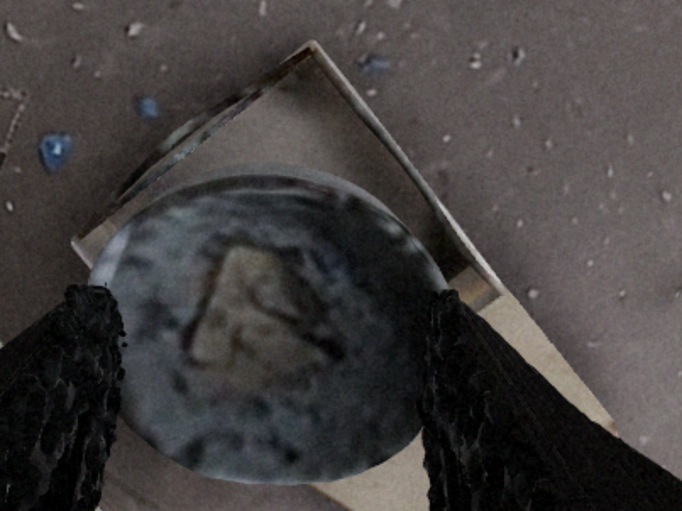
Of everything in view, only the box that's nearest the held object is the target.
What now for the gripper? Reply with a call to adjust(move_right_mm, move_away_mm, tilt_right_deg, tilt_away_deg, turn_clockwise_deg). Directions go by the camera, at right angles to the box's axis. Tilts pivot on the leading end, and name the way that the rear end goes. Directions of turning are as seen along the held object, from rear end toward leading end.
adjust(2.8, -2.6, -1, -1, 0)
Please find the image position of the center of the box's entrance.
[290, 275]
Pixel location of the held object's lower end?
[269, 310]
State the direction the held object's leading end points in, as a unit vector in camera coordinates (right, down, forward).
[0.02, -0.20, 0.98]
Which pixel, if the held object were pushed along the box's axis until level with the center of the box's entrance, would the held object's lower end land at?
[271, 288]
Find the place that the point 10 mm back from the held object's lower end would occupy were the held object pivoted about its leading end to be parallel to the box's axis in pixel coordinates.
[265, 342]
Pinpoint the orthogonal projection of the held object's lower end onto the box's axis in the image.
[289, 297]
